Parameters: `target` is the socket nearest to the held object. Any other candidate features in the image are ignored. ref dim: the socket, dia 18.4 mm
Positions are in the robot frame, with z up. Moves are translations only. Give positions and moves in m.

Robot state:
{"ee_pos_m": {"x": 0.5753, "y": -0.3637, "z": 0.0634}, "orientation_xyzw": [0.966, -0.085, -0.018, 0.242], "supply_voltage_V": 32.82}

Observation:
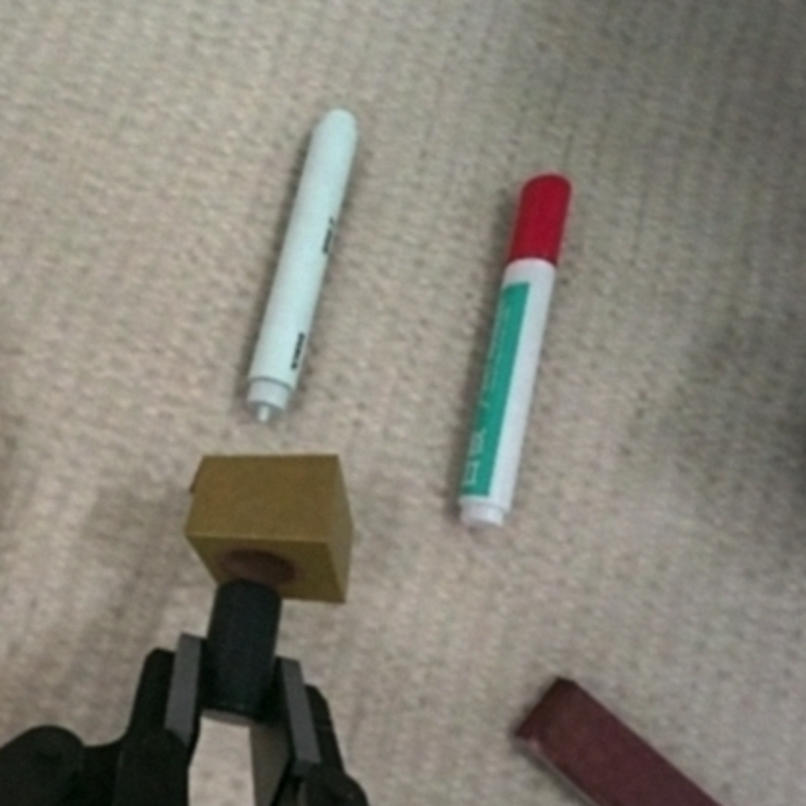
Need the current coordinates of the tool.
{"x": 0.5753, "y": -0.3637, "z": 0.0634}
